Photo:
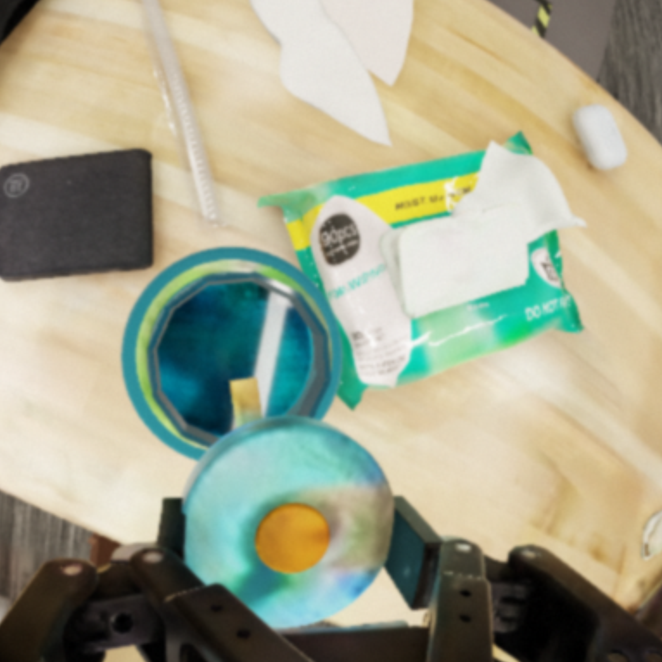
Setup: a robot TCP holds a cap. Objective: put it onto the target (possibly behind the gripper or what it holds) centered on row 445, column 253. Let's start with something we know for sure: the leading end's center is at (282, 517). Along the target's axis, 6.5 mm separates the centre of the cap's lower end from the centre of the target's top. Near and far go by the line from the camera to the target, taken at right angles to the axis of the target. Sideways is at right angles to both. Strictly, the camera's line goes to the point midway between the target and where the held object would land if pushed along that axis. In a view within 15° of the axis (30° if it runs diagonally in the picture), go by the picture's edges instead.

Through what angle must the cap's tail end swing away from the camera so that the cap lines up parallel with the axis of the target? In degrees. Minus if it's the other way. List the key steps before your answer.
Leading end at (282, 517)
20 mm back along its center line: (294, 540)
If it were straight, that would be at (293, 542)
The difference has a component of 0.5 px closer to the camera
At about 3.0 px/mm, that's 0.5 / 3.0 = 0.2 mm
Its tail end leans asin(0.2 / 20) = 1° that way, so its leading end points farther from the camera
Answer: 1
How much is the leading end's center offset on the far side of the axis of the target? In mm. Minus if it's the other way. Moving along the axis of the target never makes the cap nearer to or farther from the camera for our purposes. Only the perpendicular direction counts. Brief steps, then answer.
Leading end at (282, 517), target at (253, 445)
Gap along the axis ≈ 6.5 mm
Pushed straight on, it lands at (280, 510)
Its miss has a component of 70.1 px farther from the camera
Scale that way ≈ 2.81 px/mm
Offset = 70.1 / 2.81 = 24.9 mm
Answer: 24.9
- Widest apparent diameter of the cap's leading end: 205 px
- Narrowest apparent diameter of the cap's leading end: 187 px
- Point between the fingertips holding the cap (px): (281, 520)
